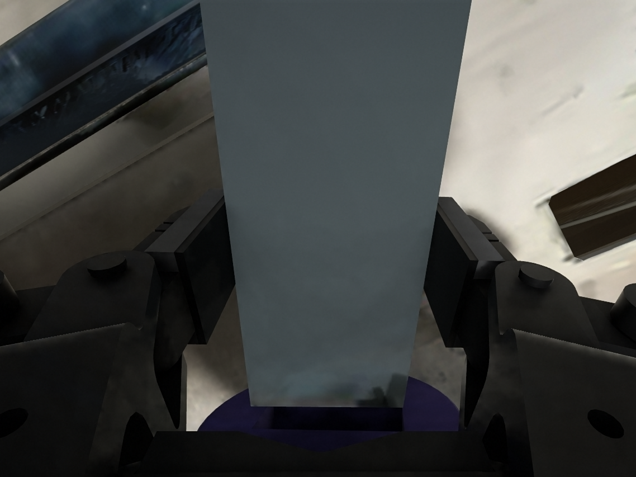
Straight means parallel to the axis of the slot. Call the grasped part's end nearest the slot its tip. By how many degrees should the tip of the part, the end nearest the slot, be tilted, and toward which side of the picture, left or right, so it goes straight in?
3° to the right
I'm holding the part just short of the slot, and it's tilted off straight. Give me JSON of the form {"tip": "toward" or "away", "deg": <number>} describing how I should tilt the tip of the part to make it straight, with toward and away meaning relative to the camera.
{"tip": "toward", "deg": 23}
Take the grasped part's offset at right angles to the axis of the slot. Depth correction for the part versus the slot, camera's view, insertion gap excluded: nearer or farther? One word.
farther
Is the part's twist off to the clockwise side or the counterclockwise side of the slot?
counterclockwise
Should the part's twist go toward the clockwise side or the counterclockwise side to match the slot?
clockwise
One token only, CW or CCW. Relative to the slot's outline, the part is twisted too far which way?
CCW
